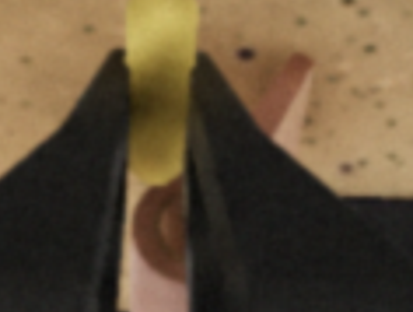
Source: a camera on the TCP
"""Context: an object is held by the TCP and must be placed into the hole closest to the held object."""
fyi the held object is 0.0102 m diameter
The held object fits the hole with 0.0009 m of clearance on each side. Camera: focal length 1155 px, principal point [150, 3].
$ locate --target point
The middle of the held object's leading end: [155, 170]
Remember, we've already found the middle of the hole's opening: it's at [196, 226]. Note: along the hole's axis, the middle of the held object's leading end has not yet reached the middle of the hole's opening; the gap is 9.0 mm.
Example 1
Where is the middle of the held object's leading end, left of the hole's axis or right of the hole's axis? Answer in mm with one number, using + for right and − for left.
-7
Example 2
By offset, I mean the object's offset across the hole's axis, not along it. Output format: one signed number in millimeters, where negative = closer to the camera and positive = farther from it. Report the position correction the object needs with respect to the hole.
-4
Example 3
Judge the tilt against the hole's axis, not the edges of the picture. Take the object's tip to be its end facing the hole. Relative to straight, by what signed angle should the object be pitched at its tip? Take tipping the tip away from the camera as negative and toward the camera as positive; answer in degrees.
-6°
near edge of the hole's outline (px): [195, 259]
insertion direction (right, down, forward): [-0.02, 0.66, 0.75]
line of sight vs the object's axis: 39°
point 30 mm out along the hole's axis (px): [206, 120]
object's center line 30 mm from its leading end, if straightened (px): [159, 55]
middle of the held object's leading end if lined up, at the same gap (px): [199, 197]
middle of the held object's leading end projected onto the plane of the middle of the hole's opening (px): [154, 200]
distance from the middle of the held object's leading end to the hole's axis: 9 mm
